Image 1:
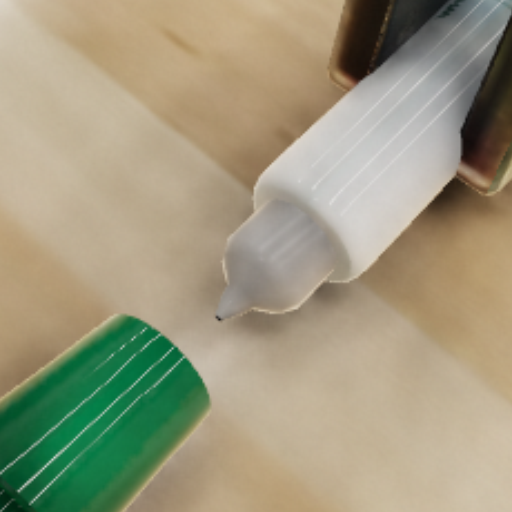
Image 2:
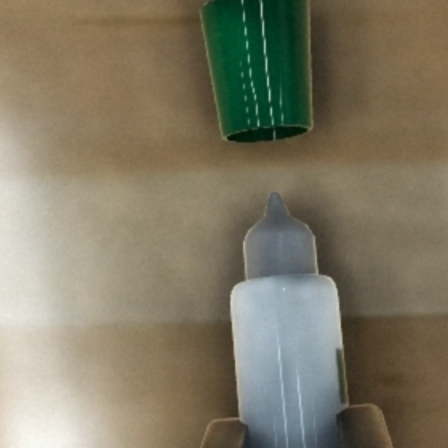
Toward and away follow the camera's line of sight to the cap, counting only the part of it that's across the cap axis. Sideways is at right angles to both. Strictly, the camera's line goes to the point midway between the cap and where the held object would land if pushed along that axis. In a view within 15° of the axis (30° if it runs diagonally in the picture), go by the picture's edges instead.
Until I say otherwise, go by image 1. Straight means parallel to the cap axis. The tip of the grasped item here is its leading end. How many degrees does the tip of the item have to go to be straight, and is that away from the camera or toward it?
6.4°, toward the camera

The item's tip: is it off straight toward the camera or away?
Away, by 6.4°.

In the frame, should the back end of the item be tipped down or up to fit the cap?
down

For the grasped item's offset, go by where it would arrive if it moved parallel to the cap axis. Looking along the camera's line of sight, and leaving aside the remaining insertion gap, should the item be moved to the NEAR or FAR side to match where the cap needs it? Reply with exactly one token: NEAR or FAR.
NEAR

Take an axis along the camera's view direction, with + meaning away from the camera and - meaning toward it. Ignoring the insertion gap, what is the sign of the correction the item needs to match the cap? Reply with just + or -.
-

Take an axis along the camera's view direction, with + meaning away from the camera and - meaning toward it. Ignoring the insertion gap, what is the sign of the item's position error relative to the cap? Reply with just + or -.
+
